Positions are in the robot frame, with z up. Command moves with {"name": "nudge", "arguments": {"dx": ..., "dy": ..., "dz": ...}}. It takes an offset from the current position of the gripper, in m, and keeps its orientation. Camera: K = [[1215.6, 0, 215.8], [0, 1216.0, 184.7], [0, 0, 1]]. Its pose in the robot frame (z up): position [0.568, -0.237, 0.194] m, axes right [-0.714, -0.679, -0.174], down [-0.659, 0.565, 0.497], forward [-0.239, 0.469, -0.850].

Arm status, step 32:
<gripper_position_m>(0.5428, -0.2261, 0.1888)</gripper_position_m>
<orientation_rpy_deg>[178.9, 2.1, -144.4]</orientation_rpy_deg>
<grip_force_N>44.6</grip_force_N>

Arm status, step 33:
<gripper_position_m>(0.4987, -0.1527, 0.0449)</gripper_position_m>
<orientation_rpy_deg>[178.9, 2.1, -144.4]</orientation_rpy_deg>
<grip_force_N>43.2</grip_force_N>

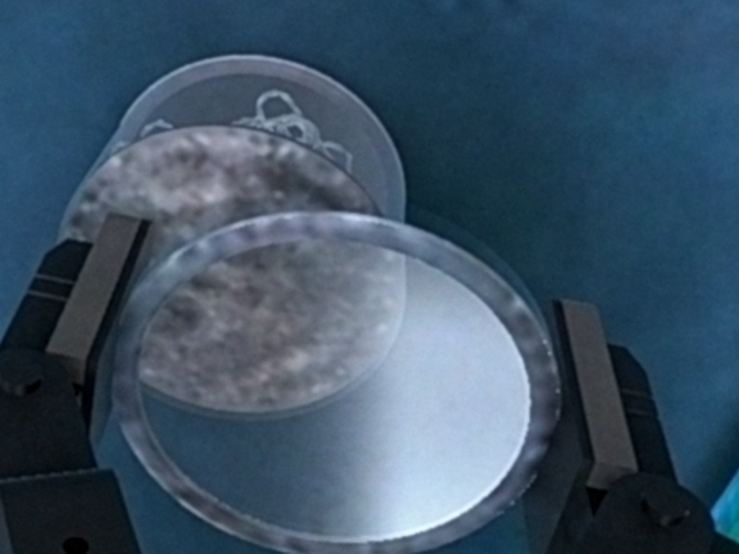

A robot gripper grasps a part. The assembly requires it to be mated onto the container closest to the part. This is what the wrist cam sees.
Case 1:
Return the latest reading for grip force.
43.2 N
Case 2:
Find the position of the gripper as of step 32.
(0.5428, -0.2261, 0.1888)
